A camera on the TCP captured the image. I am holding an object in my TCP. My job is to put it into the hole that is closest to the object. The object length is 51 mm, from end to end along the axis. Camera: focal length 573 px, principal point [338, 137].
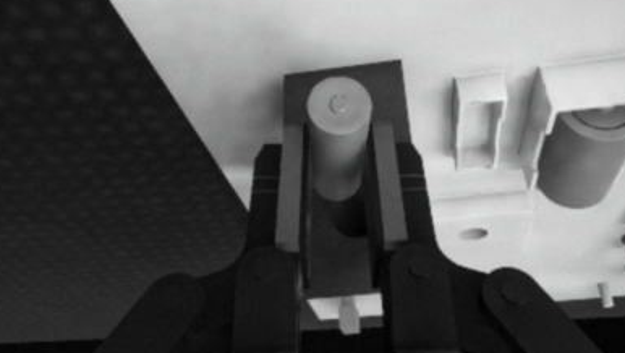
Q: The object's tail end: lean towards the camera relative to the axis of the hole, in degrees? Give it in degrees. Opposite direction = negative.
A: 11

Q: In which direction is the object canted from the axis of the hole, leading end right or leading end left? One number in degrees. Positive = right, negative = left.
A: -7

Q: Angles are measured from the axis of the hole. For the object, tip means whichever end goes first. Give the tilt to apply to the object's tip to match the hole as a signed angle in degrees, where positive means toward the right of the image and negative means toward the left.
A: +7°

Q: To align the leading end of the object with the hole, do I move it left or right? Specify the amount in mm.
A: Right, 3 mm

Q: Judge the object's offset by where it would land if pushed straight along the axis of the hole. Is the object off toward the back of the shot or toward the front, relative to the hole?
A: Toward the back

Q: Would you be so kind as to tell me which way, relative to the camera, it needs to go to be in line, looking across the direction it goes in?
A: Toward the camera

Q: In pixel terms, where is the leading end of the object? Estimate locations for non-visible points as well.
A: [336, 178]

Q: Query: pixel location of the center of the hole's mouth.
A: [357, 211]

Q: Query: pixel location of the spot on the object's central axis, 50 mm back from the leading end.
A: [339, 104]

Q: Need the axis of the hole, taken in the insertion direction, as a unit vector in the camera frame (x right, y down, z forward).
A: [0.16, 0.53, 0.83]

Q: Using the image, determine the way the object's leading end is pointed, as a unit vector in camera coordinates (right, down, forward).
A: [-0.02, 0.41, 0.91]

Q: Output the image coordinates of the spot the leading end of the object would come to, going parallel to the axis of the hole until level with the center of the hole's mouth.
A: [341, 193]

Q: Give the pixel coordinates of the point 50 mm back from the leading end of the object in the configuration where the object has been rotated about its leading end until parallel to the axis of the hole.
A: [303, 78]
